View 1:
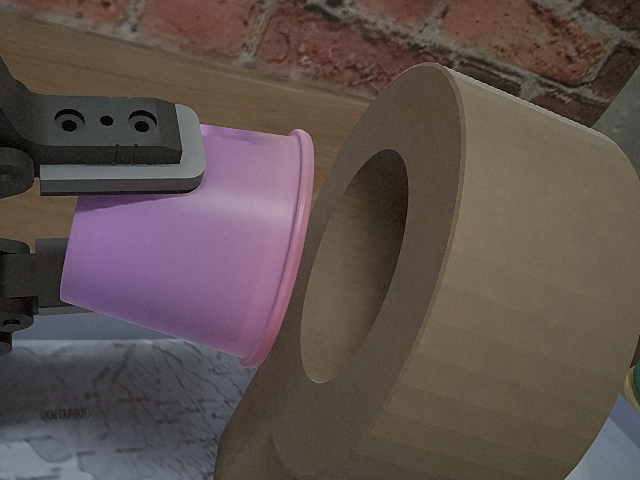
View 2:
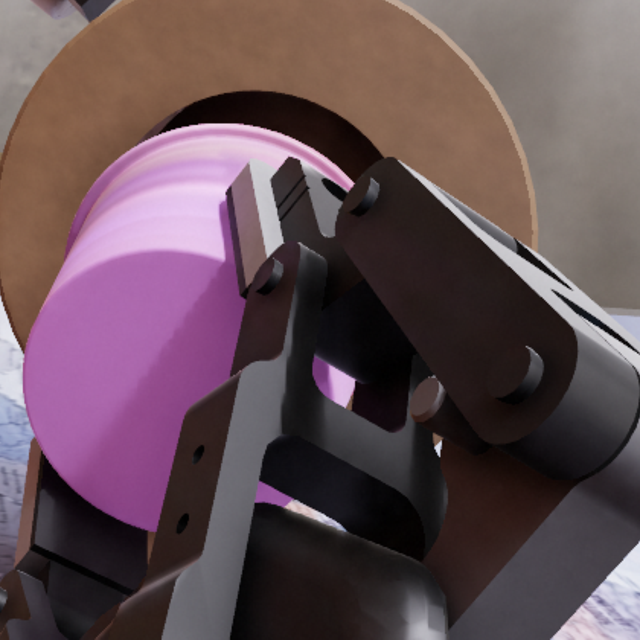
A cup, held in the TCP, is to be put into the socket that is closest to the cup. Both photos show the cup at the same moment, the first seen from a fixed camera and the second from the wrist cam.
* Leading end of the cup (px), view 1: (278,249)
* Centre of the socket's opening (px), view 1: (349,264)
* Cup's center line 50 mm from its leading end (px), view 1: (97,208)
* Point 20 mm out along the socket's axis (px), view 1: (283,242)
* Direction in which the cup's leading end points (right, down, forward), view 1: [0.95, 0.22, 0.23]
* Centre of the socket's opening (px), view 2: (252,249)
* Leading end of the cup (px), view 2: (226,286)
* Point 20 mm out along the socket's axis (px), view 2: (241,269)
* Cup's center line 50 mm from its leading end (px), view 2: (178,389)
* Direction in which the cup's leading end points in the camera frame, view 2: [0.20, -0.36, 0.91]
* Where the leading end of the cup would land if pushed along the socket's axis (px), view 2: (239,264)
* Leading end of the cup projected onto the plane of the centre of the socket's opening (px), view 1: (342,270)
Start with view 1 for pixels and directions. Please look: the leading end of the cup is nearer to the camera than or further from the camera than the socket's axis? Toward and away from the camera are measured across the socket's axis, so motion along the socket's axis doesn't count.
Further
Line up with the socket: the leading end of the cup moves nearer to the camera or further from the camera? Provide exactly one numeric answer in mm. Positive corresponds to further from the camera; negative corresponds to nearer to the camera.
-4.0
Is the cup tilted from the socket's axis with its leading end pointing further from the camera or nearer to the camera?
Nearer
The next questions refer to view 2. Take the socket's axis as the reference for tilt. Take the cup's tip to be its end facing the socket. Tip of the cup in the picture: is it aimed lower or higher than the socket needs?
higher
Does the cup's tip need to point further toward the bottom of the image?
Yes
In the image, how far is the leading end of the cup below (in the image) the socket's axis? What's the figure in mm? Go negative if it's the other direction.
3.6
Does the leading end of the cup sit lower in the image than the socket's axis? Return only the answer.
Yes
